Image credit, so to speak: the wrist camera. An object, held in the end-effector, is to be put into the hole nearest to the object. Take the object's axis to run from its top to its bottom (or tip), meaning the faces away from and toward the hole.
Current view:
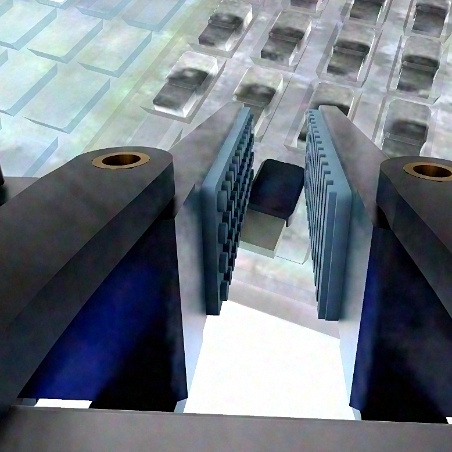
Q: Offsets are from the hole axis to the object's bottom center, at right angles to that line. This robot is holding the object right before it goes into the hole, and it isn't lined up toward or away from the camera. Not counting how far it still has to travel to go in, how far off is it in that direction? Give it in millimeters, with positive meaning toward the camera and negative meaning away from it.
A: +3.6 mm
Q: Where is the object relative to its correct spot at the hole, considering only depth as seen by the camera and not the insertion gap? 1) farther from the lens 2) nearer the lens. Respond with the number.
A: 2
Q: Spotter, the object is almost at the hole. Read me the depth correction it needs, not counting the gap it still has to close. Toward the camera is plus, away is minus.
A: -3.6 mm
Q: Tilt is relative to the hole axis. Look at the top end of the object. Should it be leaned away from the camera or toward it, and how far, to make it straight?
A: Toward the camera, 2 degrees
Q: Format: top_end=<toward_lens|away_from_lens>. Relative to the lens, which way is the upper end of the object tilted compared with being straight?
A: top_end=away_from_lens
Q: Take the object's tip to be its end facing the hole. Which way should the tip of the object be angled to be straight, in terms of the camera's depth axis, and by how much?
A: Away from the camera, 2°
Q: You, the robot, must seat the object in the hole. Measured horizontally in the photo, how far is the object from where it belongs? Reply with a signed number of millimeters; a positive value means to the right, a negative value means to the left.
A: -6.0 mm
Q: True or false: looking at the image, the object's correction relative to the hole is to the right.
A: True
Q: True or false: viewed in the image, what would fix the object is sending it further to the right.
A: True
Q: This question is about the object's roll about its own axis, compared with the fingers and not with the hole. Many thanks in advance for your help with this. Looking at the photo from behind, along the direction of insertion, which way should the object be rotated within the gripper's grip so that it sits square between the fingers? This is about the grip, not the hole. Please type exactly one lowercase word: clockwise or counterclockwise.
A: counterclockwise
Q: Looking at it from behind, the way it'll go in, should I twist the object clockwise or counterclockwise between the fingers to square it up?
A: counterclockwise
